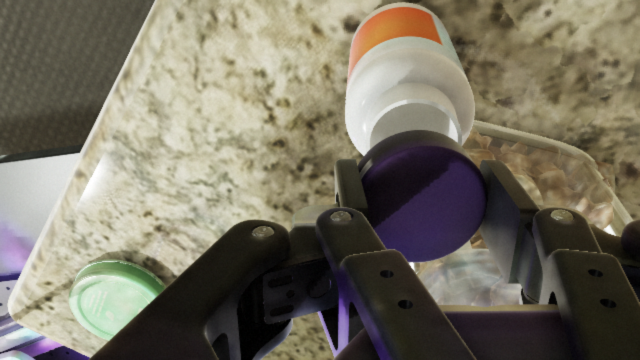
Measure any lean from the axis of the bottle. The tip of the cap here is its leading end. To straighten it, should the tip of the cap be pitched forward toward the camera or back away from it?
The tip should be pitched forward toward the camera.
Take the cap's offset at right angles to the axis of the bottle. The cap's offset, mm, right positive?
-2.1 mm
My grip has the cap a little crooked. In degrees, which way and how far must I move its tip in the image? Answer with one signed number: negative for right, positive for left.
-8°
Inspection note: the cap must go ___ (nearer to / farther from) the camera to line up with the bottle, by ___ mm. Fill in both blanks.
Nearer to, 2.8 mm
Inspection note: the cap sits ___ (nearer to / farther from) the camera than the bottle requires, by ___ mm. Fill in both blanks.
Farther from, 2.8 mm
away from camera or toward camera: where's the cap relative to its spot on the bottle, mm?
away from camera, 2.8 mm
